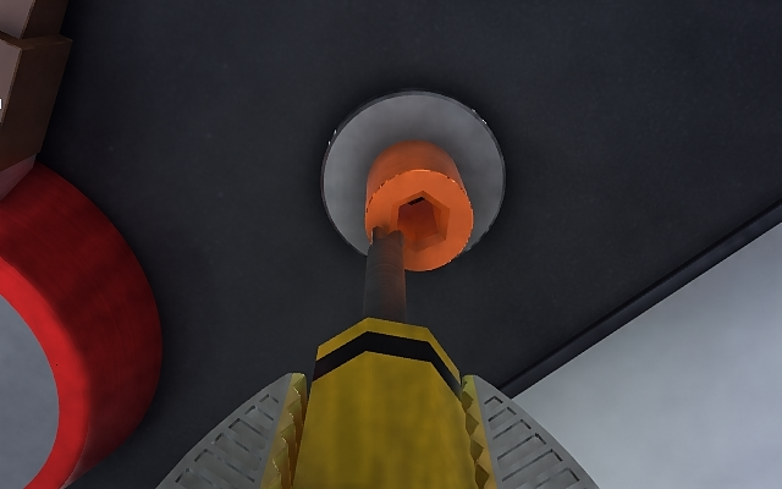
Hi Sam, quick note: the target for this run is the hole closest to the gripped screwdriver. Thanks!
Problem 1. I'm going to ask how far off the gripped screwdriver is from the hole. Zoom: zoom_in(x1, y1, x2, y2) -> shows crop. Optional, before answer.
zoom_in(290, 130, 480, 320)
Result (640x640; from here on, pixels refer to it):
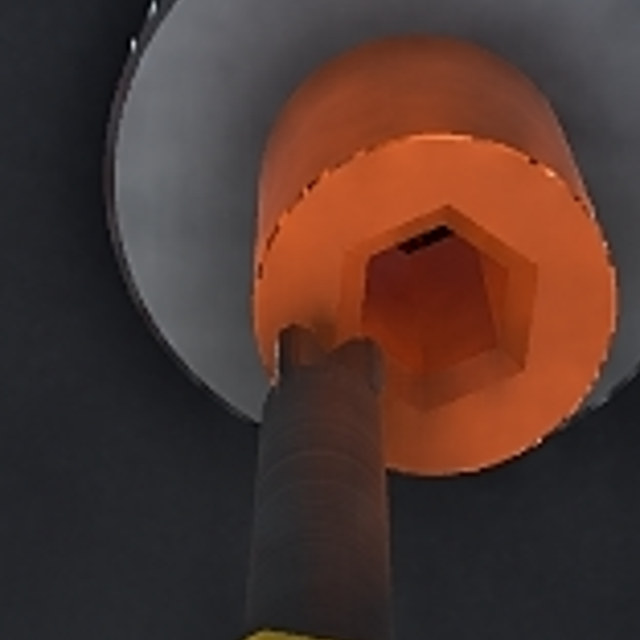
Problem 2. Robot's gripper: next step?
Move the gripped screwdriver 9 mm to the right and 4 mm nearer to the camera. Then guide it straight in.
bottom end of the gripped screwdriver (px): (323, 369)
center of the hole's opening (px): (435, 311)
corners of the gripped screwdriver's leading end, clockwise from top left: (284, 315), (380, 333), (360, 421), (266, 404)
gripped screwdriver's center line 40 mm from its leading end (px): (319, 613)
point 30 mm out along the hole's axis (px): (461, 473)
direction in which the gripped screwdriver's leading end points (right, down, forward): [0.00, -0.38, 0.92]
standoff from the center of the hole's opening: 0 mm
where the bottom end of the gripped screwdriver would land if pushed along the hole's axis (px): (323, 368)
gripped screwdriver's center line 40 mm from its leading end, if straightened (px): (329, 613)
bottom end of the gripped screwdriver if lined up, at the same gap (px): (435, 312)
